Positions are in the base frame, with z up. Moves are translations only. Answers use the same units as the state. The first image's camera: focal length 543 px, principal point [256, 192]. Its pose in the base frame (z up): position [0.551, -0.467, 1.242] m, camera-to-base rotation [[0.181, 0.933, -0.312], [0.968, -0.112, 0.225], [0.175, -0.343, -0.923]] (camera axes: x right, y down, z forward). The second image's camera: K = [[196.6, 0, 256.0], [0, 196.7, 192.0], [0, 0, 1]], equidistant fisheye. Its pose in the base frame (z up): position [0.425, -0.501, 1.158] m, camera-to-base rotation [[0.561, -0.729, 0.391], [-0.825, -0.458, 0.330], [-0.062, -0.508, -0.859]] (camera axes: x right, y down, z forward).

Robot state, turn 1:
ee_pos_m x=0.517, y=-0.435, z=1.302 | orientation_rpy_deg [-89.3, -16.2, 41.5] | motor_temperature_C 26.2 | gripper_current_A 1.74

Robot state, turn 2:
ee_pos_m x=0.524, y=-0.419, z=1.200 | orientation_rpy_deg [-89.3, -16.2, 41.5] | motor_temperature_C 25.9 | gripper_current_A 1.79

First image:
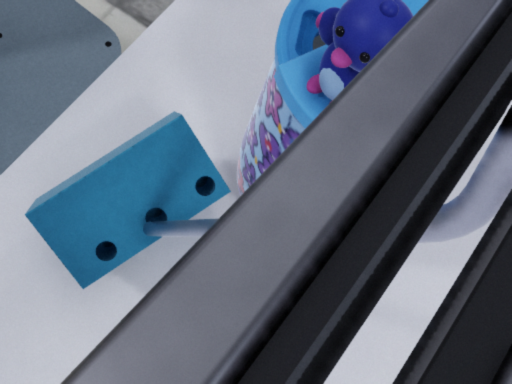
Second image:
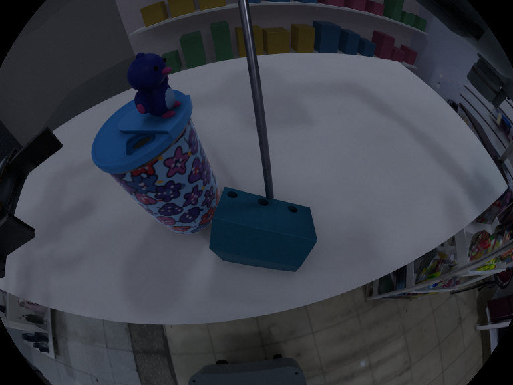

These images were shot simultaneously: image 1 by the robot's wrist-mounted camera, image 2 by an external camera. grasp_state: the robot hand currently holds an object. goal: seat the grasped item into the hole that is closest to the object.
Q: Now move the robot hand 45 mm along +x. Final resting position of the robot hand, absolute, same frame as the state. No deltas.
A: x=0.569, y=-0.419, z=1.200
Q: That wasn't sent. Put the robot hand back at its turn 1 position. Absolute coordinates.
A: x=0.517, y=-0.435, z=1.302
